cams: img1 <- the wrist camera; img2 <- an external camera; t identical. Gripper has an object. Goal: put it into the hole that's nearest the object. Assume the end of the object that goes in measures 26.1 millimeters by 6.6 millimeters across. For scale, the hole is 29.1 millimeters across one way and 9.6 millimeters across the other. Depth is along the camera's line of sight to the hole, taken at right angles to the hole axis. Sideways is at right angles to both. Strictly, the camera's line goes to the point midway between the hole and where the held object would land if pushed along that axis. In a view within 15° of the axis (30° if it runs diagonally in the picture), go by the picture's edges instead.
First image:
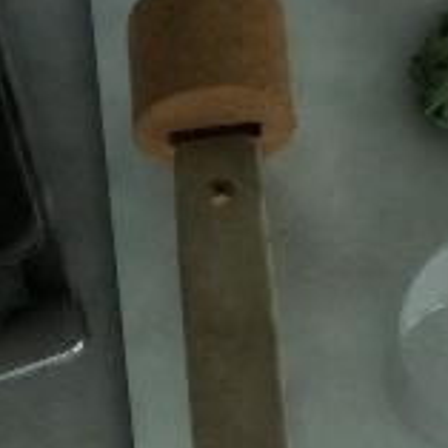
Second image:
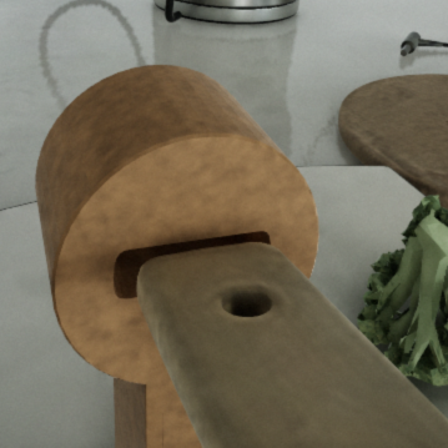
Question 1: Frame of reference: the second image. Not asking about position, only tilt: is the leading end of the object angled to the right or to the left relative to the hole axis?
Left
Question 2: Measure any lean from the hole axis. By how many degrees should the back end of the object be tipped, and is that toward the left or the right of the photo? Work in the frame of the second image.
5°, toward the left.
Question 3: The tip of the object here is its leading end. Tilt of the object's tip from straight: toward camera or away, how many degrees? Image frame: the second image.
Away, 8°
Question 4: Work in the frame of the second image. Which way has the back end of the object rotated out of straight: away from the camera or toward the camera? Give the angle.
Toward the camera, 8°
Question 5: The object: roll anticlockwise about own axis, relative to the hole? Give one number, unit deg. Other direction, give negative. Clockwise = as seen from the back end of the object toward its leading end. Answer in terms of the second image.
0
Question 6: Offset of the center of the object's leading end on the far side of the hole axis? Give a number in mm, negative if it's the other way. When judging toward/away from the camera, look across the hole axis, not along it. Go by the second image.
-2.4
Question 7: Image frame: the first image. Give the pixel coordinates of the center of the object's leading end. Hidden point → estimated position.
(214, 141)
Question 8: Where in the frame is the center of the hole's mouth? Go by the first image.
(214, 134)
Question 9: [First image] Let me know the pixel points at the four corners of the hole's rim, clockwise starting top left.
(164, 132), (261, 120), (262, 136), (169, 147)
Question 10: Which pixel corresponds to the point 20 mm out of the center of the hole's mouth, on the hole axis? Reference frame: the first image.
(219, 196)
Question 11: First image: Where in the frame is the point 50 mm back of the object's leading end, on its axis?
(227, 291)
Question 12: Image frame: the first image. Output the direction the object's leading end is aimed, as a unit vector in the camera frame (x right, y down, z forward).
[-0.07, -0.95, 0.32]
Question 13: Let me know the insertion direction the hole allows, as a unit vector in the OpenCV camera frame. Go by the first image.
[-0.07, -0.98, 0.17]
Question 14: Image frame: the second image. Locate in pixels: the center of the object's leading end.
(202, 262)
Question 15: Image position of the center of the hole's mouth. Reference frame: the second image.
(194, 264)
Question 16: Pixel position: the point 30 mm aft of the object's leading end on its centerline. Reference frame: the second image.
(274, 363)
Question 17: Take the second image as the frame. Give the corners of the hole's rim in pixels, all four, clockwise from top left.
(114, 251), (272, 229), (268, 275), (112, 301)
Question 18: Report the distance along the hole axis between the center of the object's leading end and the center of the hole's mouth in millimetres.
3.7 mm
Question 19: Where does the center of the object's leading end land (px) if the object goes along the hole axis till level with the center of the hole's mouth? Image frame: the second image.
(196, 250)
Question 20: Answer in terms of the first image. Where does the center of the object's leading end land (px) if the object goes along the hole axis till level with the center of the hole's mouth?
(214, 130)
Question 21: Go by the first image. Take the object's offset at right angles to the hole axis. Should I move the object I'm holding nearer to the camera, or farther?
I should move it farther.
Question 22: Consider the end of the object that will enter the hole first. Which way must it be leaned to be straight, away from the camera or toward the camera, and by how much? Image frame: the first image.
Toward the camera, 9°
